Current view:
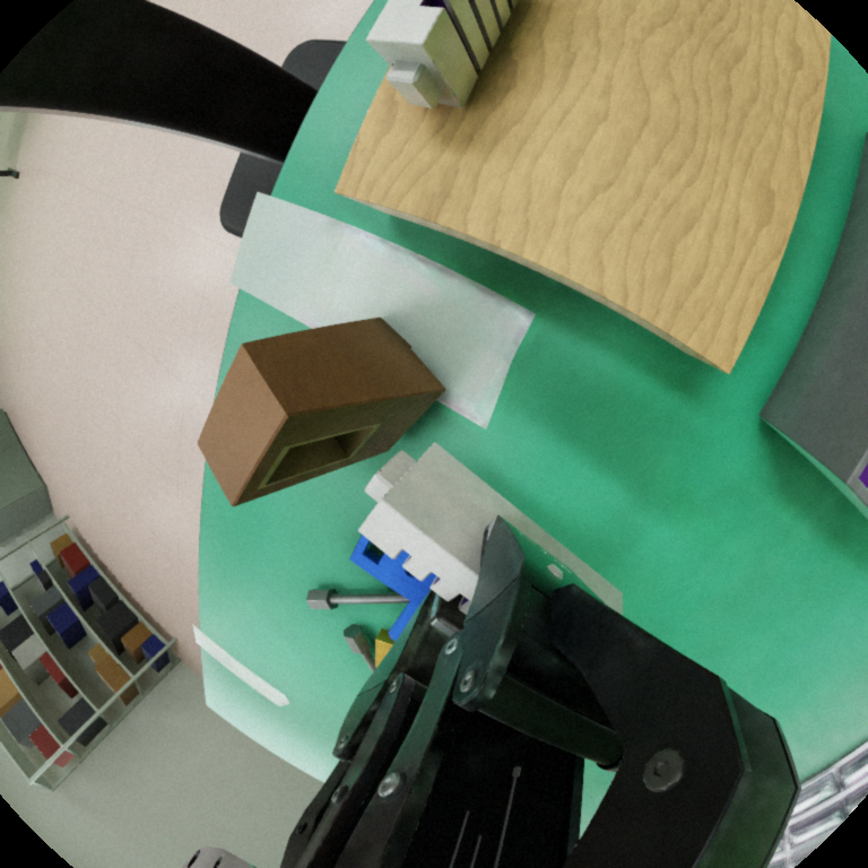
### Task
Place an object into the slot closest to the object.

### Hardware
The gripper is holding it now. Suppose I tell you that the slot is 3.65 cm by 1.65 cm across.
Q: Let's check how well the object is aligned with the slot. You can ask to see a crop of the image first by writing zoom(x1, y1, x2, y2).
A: zoom(220, 310, 580, 670)
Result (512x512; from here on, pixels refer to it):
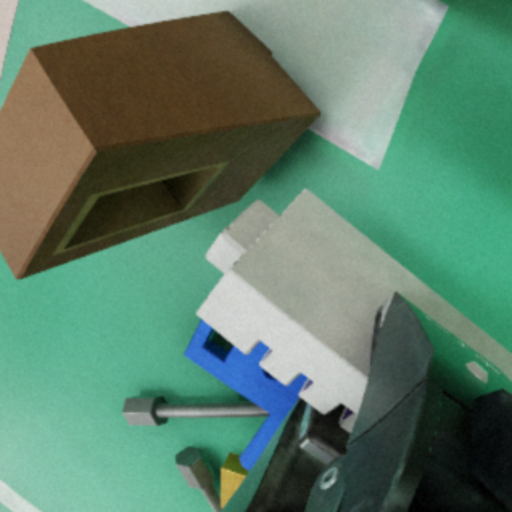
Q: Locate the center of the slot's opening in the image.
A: (147, 204)
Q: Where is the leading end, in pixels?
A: (231, 226)
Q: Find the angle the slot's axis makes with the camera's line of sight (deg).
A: 72
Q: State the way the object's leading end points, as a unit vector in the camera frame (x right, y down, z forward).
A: [-0.78, -0.63, 0.06]
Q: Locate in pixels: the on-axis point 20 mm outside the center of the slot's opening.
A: (205, 282)
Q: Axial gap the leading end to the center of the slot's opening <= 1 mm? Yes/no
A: No
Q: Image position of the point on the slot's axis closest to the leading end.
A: (190, 262)
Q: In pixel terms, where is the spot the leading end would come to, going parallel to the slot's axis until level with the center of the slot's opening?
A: (186, 167)
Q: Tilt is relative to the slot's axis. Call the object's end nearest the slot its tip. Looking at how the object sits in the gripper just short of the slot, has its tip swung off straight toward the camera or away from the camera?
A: Its tip has swung 4° toward the camera.
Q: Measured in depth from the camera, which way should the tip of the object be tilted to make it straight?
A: Away from the camera
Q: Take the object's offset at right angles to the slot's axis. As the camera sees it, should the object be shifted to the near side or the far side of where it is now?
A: the far side
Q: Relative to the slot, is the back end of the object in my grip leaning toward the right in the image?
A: Yes
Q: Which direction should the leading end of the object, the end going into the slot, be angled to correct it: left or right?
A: right
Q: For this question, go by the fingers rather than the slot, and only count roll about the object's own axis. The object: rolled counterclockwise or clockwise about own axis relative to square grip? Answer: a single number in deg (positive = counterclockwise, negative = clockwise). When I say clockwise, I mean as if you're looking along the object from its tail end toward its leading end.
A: +8
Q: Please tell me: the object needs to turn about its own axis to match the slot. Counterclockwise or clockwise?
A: Clockwise
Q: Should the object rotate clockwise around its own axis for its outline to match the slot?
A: Yes
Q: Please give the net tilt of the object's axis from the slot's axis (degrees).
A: 13
